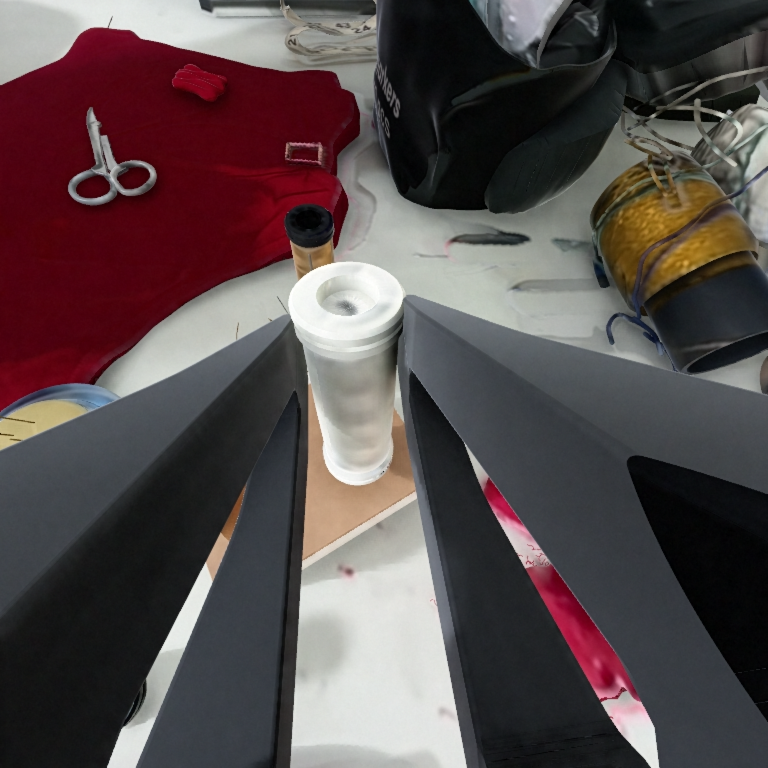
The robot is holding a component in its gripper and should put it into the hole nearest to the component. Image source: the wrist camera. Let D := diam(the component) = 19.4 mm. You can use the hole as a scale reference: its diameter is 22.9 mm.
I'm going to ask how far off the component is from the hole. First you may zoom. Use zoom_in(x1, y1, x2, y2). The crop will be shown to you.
zoom_in(220, 270, 530, 580)
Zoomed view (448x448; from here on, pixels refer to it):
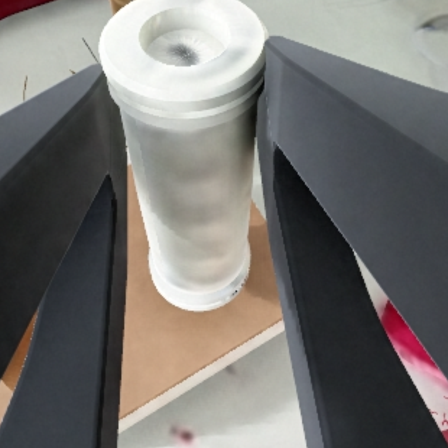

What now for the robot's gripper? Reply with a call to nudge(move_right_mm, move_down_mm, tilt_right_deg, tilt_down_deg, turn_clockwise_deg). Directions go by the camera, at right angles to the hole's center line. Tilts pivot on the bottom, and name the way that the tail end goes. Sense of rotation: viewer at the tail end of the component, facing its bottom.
nudge(-0.3, -5.1, 2, 12, 0)
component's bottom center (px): (200, 265)
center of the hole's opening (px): (199, 258)
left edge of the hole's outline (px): (148, 257)
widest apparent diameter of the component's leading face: 98 px
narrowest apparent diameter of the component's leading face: 88 px
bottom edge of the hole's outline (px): (197, 310)
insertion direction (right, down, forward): [-0.07, 0.43, 0.90]
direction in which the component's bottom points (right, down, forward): [-0.02, 0.61, 0.79]
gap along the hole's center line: 13 mm
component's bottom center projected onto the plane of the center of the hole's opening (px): (200, 280)
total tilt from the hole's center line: 12 deg
